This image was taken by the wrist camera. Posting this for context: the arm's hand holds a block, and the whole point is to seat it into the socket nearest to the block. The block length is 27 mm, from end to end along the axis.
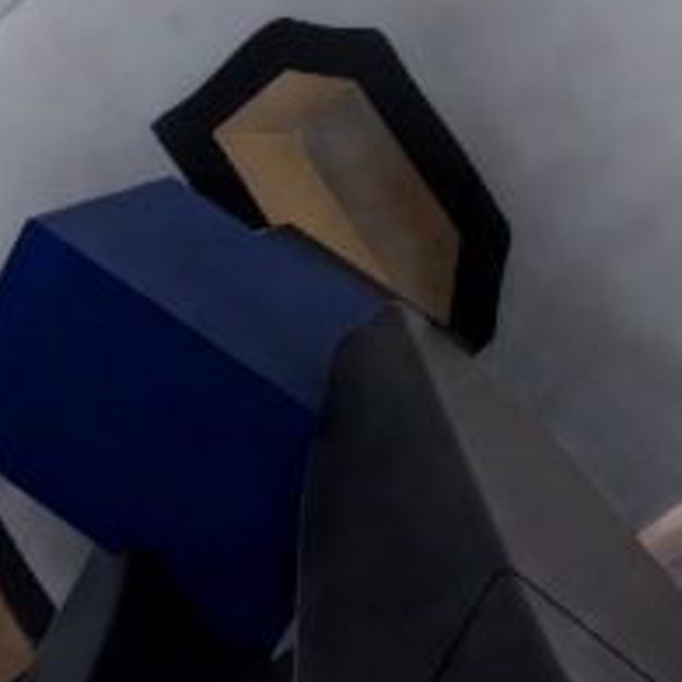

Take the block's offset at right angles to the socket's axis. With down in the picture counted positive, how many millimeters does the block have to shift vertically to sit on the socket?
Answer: -8 mm
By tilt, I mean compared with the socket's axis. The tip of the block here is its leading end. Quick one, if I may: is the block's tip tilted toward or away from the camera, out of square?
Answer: Away
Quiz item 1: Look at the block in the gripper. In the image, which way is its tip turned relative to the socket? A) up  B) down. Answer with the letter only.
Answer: A
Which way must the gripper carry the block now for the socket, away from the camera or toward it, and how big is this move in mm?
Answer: Away from the camera, 1 mm.
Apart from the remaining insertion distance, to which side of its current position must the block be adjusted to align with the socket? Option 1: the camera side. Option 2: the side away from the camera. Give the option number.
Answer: 2
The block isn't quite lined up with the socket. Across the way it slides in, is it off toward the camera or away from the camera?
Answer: toward
